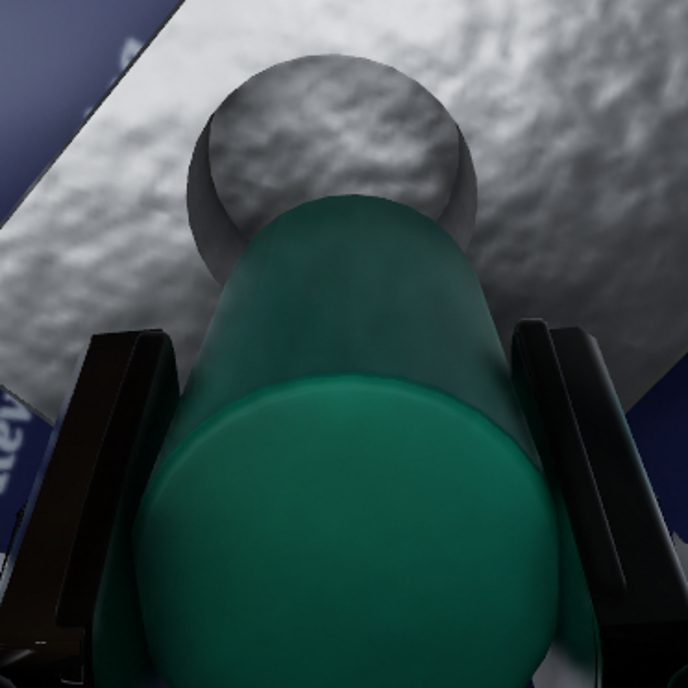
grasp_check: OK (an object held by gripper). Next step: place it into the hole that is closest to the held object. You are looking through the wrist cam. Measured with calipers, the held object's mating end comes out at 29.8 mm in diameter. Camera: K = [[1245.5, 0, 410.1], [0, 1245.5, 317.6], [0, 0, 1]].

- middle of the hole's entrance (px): [332, 201]
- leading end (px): [353, 322]
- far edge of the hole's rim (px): [332, 337]
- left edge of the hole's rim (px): [185, 199]
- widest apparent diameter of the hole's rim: 291 px
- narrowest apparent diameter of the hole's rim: 280 px
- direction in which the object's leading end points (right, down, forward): [-0.04, -0.29, 0.96]
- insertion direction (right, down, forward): [-0.05, -0.34, 0.94]
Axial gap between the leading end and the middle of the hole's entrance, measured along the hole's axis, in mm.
Unclear when looking along the axis: about 0 to 5 mm. A side view would help.
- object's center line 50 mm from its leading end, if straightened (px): [357, 550]
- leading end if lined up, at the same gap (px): [332, 204]
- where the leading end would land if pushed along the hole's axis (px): [353, 318]
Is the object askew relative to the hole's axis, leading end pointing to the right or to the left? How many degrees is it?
right, 1°
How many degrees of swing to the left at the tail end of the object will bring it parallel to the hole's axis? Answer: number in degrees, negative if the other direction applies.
-1
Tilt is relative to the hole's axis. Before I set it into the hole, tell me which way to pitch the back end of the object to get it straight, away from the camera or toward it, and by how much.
Away from the camera by 3°
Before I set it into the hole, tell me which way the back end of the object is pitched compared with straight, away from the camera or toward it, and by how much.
Toward the camera by 3°
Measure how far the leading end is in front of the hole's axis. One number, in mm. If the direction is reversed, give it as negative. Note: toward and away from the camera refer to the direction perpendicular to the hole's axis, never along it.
-14
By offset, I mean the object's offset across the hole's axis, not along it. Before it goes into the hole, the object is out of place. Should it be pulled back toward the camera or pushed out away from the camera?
Pulled back
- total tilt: 3°
